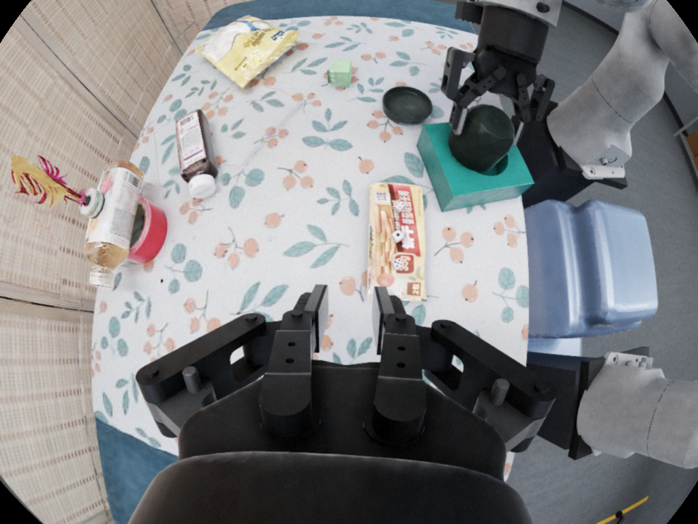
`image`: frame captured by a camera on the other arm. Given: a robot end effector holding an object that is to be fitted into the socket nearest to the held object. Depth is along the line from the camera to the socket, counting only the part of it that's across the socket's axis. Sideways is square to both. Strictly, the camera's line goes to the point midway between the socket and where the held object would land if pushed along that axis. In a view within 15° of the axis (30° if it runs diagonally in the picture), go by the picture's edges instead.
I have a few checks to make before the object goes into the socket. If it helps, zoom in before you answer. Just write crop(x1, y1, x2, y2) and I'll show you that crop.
crop(400, 70, 550, 220)
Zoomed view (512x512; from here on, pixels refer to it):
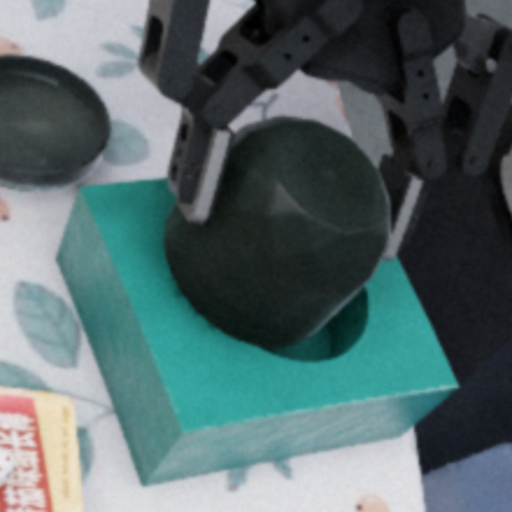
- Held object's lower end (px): [251, 262]
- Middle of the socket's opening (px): [283, 276]
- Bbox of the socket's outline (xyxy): [191, 198, 368, 361]
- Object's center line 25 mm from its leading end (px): [278, 232]
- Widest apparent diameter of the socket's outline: 198 px
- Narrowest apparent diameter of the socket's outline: 137 px
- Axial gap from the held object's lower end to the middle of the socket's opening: 5 mm
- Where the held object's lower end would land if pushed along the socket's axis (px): [247, 268]
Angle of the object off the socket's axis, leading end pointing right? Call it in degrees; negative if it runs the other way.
-6
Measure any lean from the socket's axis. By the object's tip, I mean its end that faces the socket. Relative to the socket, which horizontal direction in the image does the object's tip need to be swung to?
Right
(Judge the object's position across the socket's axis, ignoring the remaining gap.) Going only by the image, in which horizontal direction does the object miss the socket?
Leftward
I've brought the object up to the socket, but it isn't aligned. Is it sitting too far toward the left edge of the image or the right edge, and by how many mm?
The left edge, 14 mm
